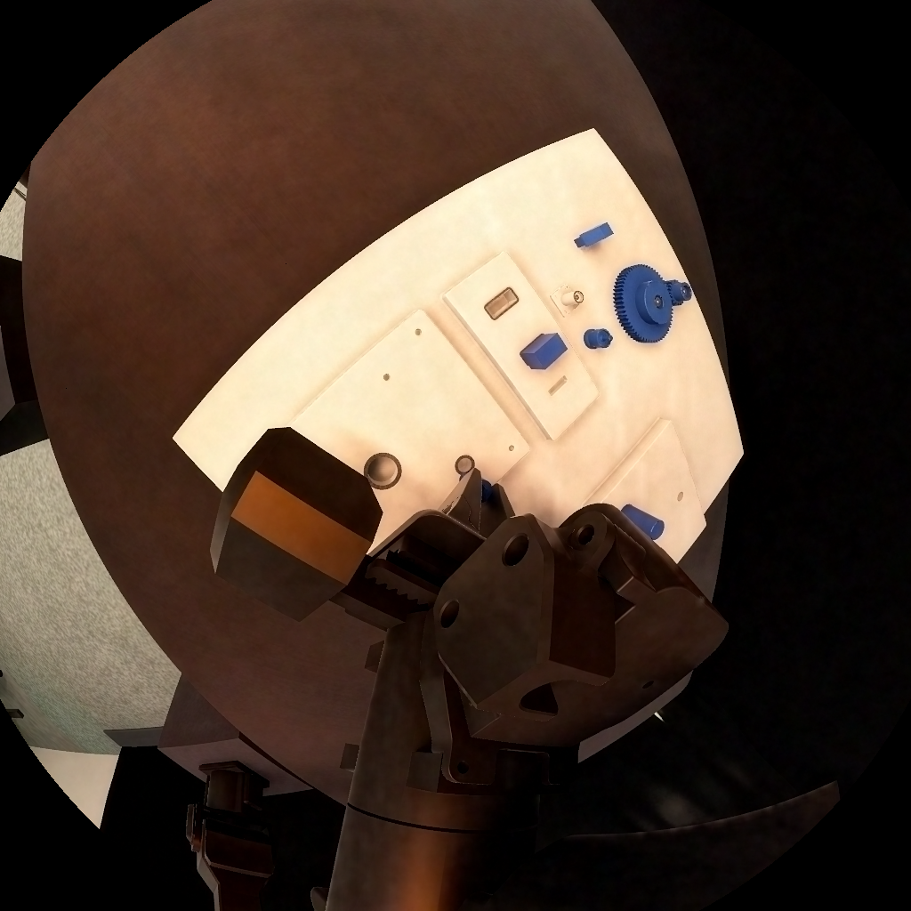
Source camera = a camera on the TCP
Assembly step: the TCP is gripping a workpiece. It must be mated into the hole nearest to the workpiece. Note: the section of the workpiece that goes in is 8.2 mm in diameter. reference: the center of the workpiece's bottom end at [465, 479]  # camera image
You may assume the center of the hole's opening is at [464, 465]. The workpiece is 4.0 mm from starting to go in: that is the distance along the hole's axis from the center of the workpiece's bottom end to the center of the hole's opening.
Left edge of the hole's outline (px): [457, 465]
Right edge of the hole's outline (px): [471, 464]
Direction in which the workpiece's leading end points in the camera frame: [-0.26, -0.18, 0.95]
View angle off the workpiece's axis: 22 degrees
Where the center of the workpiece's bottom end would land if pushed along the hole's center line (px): [463, 477]

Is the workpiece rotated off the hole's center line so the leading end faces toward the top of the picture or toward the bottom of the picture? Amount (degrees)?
Unclear from this view: probably between 5 degrees up and 37 degrees down. I'd look again from closer, or from another side.

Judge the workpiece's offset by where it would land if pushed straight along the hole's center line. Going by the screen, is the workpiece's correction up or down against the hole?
The correction is up on the screen.

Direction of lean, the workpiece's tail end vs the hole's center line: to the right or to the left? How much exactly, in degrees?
Unclear from this view: probably between 37 degrees left and 5 degrees right. A closer look or another angle would help.
